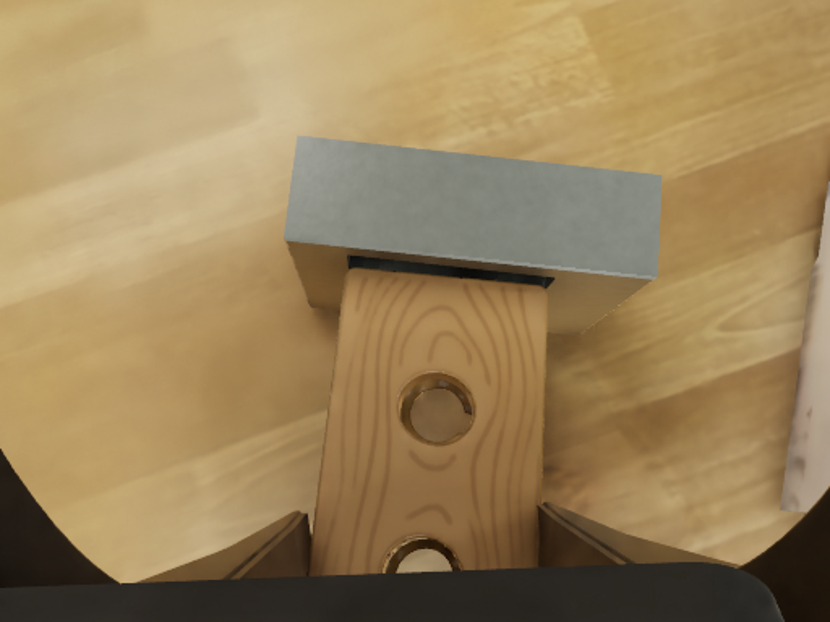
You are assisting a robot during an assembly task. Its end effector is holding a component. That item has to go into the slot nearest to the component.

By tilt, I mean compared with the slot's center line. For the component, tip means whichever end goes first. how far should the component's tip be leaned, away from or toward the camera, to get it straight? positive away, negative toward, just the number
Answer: -7°
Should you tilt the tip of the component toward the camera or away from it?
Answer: toward
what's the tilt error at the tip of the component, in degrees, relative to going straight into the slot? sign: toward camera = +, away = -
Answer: -7°
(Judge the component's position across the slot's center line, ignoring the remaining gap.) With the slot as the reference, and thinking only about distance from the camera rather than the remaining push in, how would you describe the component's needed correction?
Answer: Closer to the camera
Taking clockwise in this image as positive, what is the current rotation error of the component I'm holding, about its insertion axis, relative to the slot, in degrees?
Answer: -4°
